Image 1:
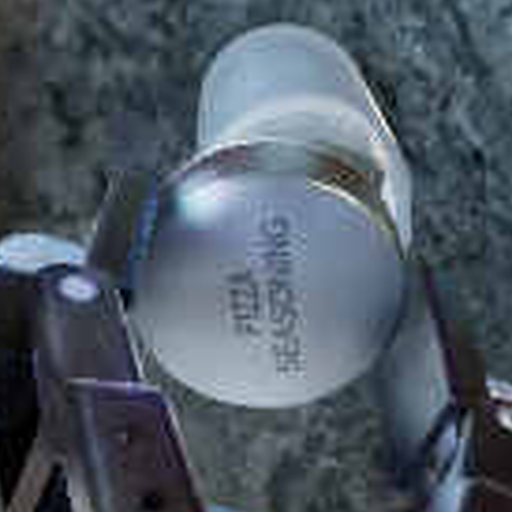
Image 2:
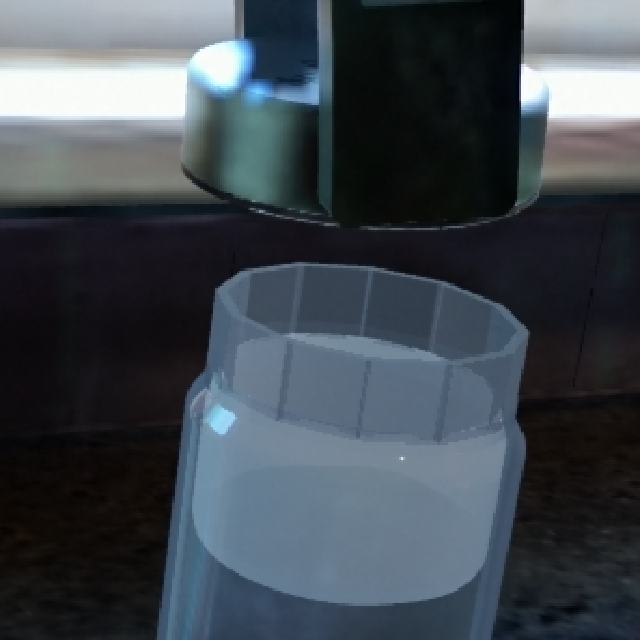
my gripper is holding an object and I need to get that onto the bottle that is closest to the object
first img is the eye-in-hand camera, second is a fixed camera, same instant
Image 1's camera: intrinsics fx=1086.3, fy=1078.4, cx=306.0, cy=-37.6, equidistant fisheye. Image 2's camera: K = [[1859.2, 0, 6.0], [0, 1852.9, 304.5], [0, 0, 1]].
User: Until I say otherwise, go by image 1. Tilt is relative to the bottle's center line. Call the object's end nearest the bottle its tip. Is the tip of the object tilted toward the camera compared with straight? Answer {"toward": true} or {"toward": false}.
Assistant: {"toward": true}
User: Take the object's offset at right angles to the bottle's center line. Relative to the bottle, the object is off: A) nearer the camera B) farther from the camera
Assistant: A
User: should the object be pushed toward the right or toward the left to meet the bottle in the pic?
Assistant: toward the right
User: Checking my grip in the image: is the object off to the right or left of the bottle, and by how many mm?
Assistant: Left, 8.1 mm
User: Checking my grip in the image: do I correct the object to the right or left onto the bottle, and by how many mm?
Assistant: Right, 8.1 mm
